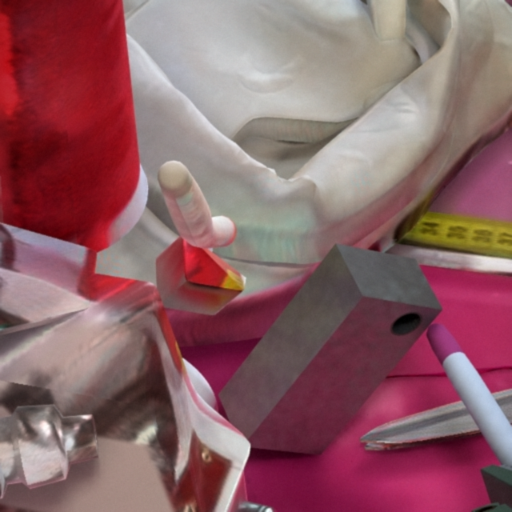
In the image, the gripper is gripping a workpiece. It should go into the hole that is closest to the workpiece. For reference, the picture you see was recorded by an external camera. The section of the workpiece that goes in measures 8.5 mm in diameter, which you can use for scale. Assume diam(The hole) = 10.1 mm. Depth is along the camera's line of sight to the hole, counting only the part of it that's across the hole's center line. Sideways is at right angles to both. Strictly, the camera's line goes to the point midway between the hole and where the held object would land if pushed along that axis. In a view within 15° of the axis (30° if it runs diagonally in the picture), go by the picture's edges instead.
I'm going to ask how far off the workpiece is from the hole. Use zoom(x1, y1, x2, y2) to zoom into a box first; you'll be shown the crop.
zoom(362, 260, 512, 410)
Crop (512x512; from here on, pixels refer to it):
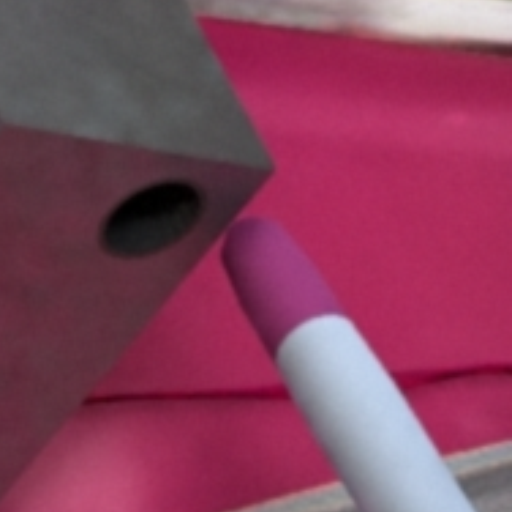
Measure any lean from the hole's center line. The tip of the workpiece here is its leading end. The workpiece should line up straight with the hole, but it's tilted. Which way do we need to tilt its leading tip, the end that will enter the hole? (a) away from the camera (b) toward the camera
b
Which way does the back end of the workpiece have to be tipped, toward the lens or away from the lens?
Away from the lens
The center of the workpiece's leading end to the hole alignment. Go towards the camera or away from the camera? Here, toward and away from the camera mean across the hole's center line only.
towards
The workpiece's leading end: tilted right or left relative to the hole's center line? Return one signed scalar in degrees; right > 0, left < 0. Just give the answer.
-3
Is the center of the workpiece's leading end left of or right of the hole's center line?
right
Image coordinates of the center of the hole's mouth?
x=152, y=218
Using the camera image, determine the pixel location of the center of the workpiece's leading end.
x=243, y=232
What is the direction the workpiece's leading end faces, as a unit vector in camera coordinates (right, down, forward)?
[-0.34, -0.63, 0.70]
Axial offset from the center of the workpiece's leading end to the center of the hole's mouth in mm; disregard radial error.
1.0 mm
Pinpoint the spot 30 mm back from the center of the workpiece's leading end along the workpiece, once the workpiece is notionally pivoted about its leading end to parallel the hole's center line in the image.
x=368, y=464
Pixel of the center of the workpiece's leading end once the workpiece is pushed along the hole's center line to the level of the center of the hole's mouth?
x=239, y=224
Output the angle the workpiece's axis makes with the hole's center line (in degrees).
7 degrees
